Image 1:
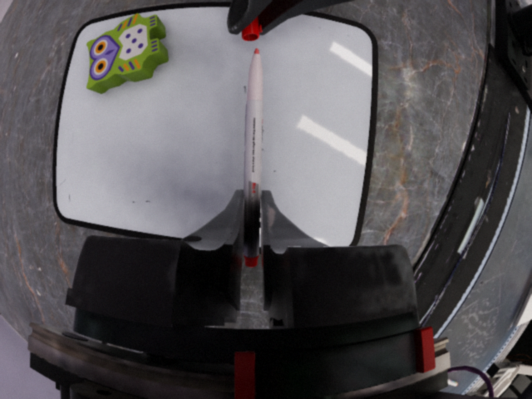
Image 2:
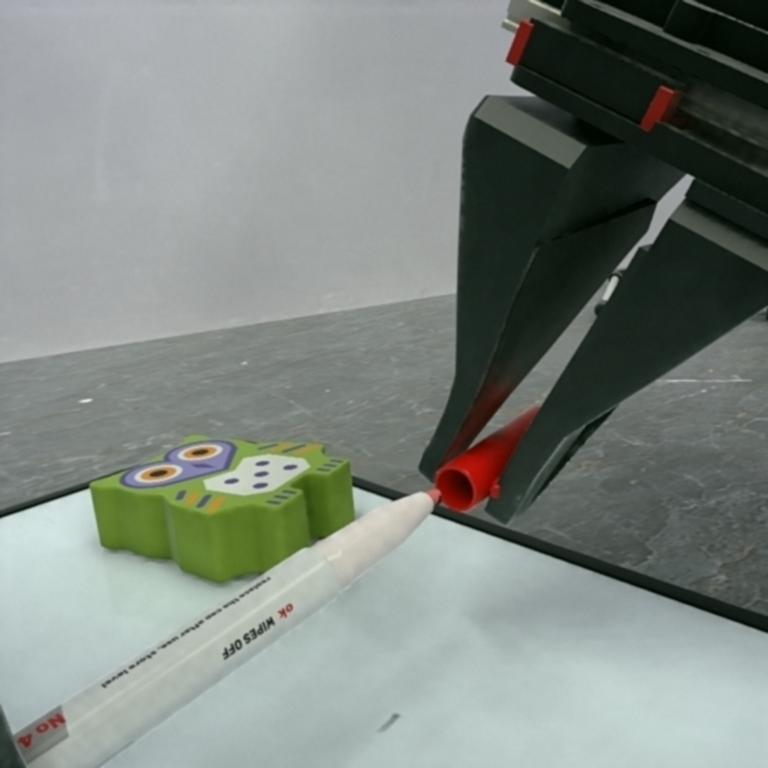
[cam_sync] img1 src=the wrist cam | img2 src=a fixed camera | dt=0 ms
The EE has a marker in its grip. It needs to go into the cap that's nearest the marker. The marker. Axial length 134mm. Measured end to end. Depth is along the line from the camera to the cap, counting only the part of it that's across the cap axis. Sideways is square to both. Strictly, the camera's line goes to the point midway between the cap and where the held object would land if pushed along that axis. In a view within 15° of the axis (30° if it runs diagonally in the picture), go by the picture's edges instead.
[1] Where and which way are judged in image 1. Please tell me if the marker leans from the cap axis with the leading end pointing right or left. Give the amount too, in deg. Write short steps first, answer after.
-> Leading end at [256, 48]
50 mm back along its center line: [253, 131]
If it were straight, that would be at [263, 130]
The difference has a component of 9.7 px left
At about 1.8 px/mm, that's 9.7 / 1.8 = 5.4 mm
Its rear end leans asin(5.4 / 50) = 6° that way, so its leading end points right
So: Right, 6 deg
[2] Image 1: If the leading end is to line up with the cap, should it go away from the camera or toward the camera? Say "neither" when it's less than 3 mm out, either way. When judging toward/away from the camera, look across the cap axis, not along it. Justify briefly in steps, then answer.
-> Image 1: leading end at [256, 48], cap at [250, 37]
Image 2: leading end at [439, 493], cap at [455, 488]
Let g be the gap along the axis, d the offset away from image 1's camera, and s the offset to the right in image 1
s ≈ 3.2 mm
In image 1 it looks 7.1 mm out along the axis: 0.87 g + 0.49 d - 0.01 s = 7.1
In image 2 it looks -1.1 mm across the axis (down is positive): 0.8 d + 0.6 s = -1.1
Solving: g = 10.3 mm, d = -3.8 mm
So: Away
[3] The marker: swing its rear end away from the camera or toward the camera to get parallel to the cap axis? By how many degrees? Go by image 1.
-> Toward, 4 deg
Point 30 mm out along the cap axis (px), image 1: [253, 81]
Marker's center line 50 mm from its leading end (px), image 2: [239, 628]
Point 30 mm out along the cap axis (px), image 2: [367, 550]
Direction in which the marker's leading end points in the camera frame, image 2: [0.67, -0.33, 0.67]
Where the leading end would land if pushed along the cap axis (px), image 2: [466, 474]
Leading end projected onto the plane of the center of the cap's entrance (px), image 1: [255, 34]
